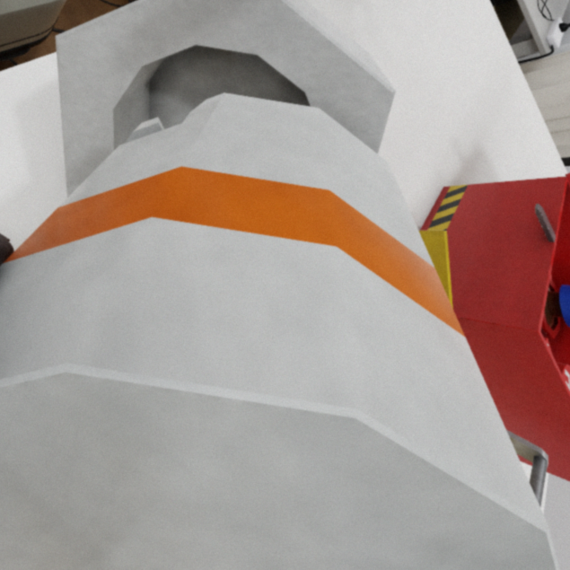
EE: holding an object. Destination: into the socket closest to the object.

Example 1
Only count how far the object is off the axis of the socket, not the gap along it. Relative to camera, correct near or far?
Far
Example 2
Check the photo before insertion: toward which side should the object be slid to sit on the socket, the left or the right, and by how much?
The left, 14.4 mm
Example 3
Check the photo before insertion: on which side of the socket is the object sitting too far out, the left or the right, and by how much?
The right, 14.4 mm
